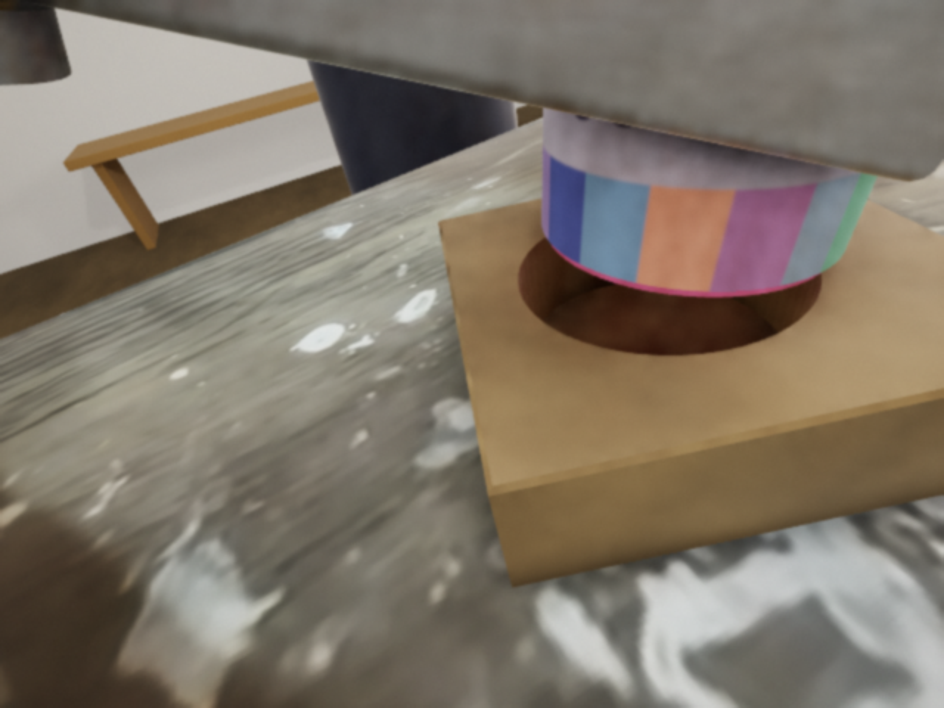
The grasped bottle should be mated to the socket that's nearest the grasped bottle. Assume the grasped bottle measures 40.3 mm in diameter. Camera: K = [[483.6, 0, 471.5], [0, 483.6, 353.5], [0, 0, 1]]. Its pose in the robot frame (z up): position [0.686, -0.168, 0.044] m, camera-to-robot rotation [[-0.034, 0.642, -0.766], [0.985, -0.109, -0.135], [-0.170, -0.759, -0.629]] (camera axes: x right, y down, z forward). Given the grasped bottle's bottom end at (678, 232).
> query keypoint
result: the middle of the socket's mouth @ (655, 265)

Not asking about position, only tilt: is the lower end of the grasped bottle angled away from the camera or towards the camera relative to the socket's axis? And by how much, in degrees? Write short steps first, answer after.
Lower end at (678, 232)
10 mm back along its center line: (692, 163)
If it were straight, that would be at (686, 164)
The difference has a component of 1.5 px away from the camera
At about 2.76 px/mm, that's 1.5 / 2.76 = 0.5 mm
Its back end leans asin(0.5 / 10) = 3° that way, so its lower end points towards the camera
=> Towards, 3 deg
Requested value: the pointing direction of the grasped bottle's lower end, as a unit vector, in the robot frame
[0.03, -0.09, -1.00]
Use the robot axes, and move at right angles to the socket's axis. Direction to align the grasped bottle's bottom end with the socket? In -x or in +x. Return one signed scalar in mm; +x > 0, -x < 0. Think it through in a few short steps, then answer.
Move right ≈ -2.8 mm, along [0.30, 0.95, 0.00]
Move away from the camera ≈ -3.0 mm, along [-0.95, 0.30, 0.00]
x: -2.8 × 0.3 + -3.0 × -0.95 = 2.0 mm
=> 2.0
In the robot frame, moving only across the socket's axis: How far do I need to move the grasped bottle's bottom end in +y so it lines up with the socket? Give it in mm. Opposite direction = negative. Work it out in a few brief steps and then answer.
Move right ≈ -2.8 mm, along [0.30, 0.95, 0.00]
Move away from the camera ≈ -3.0 mm, along [-0.95, 0.30, 0.00]
y: -2.8 × 0.95 + -3.0 × 0.3 = -3.6 mm
=> -3.6
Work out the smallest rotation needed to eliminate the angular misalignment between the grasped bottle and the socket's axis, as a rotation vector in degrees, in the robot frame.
[5, 2, 0]
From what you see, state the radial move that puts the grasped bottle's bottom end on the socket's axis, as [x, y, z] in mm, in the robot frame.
[2.1, -3.5, 0.0]
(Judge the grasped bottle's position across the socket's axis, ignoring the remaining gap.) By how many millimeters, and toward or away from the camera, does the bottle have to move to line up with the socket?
3.0 mm toward the camera.
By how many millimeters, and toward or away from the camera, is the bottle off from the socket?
3.0 mm away from the camera.
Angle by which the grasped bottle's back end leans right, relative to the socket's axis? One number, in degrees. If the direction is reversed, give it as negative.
5
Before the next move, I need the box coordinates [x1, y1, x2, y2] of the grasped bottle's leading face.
[545, 185, 834, 304]
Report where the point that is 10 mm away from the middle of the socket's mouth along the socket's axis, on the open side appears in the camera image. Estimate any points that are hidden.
(660, 201)
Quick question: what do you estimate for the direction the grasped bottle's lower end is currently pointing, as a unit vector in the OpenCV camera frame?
[0.08, 0.78, 0.62]
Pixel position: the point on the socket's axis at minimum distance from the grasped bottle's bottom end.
(657, 242)
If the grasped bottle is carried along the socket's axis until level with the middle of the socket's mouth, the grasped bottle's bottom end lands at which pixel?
(676, 255)
